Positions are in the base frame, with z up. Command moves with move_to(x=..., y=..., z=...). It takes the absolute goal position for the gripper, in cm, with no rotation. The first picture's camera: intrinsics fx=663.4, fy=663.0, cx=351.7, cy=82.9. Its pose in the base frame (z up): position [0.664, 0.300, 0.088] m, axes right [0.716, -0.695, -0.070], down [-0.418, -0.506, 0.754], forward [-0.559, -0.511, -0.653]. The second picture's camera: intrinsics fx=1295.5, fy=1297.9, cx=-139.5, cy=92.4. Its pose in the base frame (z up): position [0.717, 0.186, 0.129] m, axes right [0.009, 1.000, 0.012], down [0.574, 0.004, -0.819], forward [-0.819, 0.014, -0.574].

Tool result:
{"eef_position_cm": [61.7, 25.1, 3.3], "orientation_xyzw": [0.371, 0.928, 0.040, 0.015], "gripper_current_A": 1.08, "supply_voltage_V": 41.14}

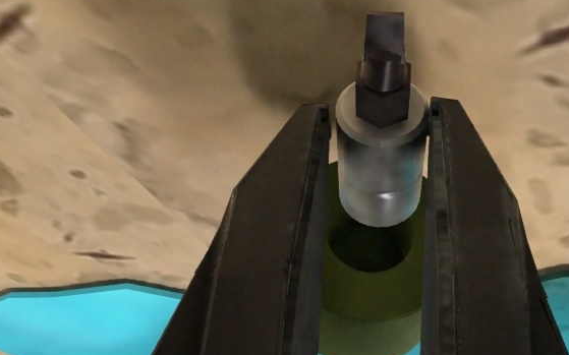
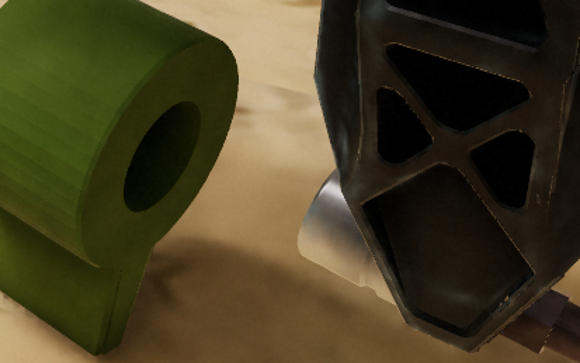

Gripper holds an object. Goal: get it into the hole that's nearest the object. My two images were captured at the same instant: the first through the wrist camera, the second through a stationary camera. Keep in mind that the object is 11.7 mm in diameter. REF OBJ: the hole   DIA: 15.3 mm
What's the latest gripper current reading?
1.08 A
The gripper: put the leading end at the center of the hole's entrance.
move_to(x=60.2, y=23.7, z=2.8)
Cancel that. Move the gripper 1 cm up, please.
move_to(x=61.7, y=25.1, z=4.3)
